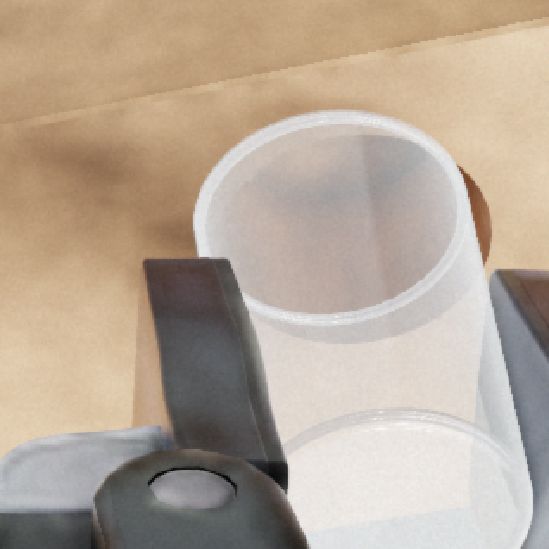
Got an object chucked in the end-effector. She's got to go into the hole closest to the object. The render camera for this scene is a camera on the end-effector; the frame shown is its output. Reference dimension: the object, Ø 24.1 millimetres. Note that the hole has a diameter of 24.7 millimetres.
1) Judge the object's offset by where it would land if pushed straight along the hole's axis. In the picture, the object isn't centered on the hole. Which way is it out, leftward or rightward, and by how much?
Leftward, 1.6 mm
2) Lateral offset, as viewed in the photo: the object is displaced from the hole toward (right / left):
Left
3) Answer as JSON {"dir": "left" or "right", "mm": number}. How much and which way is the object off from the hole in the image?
{"dir": "left", "mm": 1.6}
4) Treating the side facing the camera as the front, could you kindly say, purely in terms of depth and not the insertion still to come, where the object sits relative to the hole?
In front of it
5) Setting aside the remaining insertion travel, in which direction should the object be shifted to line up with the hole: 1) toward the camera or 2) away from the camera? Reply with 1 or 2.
2
